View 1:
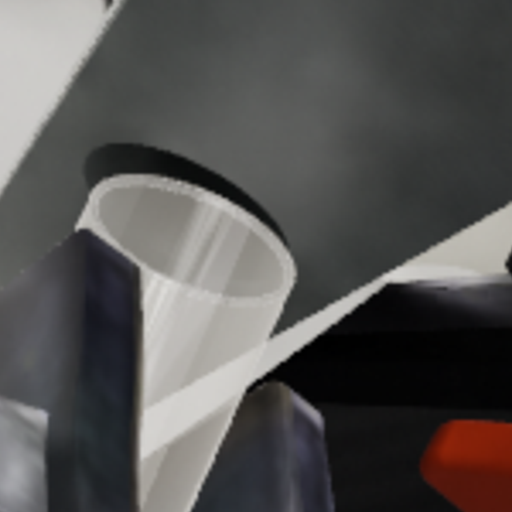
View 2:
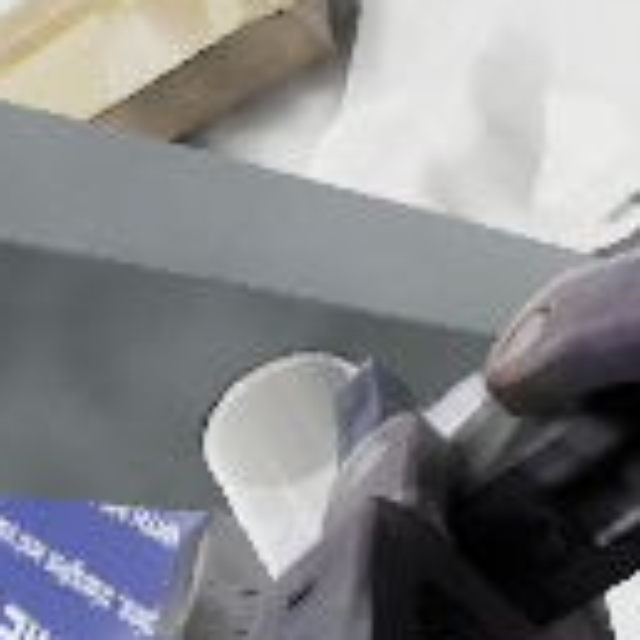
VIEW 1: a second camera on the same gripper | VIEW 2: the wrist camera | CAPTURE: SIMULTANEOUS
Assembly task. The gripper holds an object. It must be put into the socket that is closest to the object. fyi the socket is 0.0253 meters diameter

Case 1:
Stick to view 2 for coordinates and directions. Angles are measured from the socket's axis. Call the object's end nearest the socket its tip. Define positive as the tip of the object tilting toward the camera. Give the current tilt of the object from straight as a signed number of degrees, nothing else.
-4
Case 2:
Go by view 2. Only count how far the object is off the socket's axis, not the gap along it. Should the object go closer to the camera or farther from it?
Farther
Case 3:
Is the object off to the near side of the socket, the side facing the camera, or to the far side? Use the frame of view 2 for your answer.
near
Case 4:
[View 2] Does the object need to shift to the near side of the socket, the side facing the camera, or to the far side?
far
